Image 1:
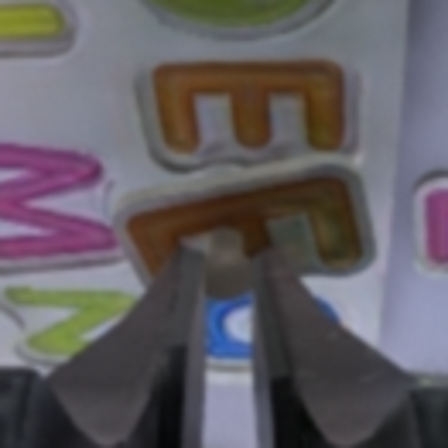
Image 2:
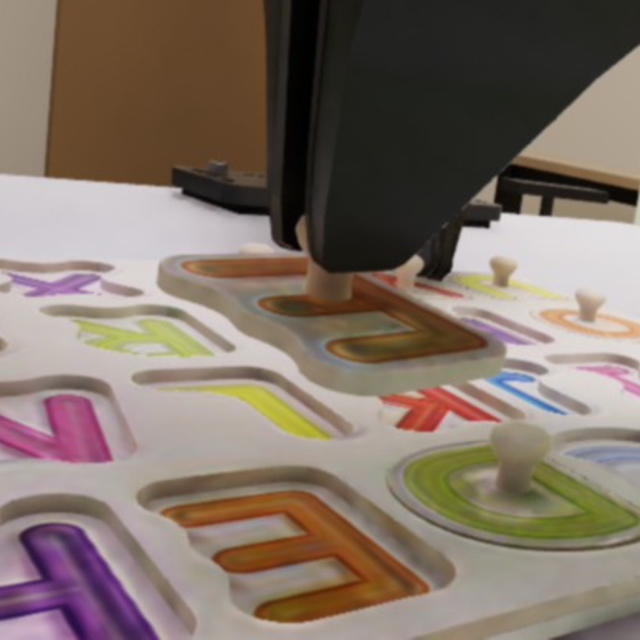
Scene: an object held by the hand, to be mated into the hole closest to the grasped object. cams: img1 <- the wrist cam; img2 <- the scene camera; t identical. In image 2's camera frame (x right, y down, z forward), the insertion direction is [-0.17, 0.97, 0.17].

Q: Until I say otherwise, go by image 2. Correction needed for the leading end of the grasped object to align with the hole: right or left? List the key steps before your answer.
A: Leading end at [329, 324], hole at [293, 530]
Gap along the axis ≈ 31.1 mm
Pushed straight in, it lands at [302, 535]
Its miss has a component of 9.3 px right
Scale that way ≈ 7.2 px/mm
Offset = 9.3 / 7.2 = 1.3 mm
Answer: Left

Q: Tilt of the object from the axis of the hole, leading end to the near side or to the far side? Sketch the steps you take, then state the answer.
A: Leading end at [329, 324]
10 mm back along its center line: [342, 254]
If it were straight, that would be at [338, 252]
The difference has a component of 1.1 px to the near side
At about 1.17 px/mm, that's 1.1 / 1.17 = 0.9 mm
Its back end leans asin(0.9 / 10) = 5° that way, so its leading end points to the far side
Answer: Far side

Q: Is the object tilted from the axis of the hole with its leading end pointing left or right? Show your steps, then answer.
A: Leading end at [329, 324]
10 mm back along its center line: [342, 254]
If it were straight, that would be at [338, 252]
The difference has a component of 3.5 px right
At about 7.62 px/mm, that's 3.5 / 7.62 = 0.5 mm
Its back end leans asin(0.5 / 10) = 3° that way, so its leading end points left
Answer: Left

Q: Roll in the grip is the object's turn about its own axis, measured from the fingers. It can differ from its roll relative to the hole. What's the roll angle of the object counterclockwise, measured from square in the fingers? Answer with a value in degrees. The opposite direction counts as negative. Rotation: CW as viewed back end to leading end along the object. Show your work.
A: Across its leading end, its midline runs from [229, 334] to [412, 316]
Square in the fingers, that would run from [215, 322] to [428, 326]
So it's rolled about 15° counterclockwise
Answer: 15

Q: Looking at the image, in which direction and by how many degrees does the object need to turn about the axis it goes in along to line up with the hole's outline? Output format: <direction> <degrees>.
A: clockwise 9

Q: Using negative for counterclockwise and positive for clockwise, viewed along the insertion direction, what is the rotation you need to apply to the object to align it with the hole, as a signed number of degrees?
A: +9°

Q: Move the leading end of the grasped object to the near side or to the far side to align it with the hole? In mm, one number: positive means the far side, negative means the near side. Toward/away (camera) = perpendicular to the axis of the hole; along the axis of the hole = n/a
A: 1.5

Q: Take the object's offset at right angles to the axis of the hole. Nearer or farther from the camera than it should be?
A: nearer
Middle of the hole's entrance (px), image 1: [248, 118]
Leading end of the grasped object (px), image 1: [247, 229]
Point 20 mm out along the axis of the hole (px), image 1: [241, 187]
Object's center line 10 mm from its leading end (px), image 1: [248, 272]
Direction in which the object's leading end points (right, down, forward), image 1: [0.01, -0.73, 0.69]
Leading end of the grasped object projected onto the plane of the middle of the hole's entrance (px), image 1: [258, 117]
